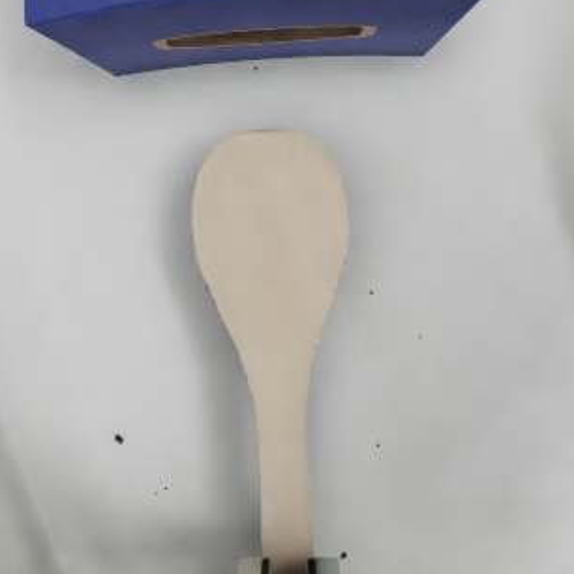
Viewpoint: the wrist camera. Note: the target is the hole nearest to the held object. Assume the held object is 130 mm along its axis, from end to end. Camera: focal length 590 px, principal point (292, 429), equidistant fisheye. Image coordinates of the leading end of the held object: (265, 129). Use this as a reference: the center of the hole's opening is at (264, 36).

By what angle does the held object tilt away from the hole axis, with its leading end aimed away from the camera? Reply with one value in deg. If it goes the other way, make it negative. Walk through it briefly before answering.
If it were straight, the held object would be seen about 84° from end-on
It's seen about 76° from end-on
Its back end leans 84 - 76 = 8° nearer to the camera, so its leading end points further from the camera
Answer: 8

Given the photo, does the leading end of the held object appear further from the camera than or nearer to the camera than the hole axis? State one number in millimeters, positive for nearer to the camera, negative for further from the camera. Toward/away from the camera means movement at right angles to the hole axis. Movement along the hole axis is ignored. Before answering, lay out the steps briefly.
Leading end at (265, 129), hole at (264, 36)
Gap along the axis ≈ 17.7 mm
Pushed straight in, it lands at (260, 42)
Its miss has a component of 6.0 px further from the camera
Scale that way ≈ 1.3 px/mm
Offset = 6.0 / 1.3 = 4.6 mm
Answer: -4.6
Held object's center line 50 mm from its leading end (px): (279, 384)
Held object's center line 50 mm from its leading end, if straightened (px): (280, 376)
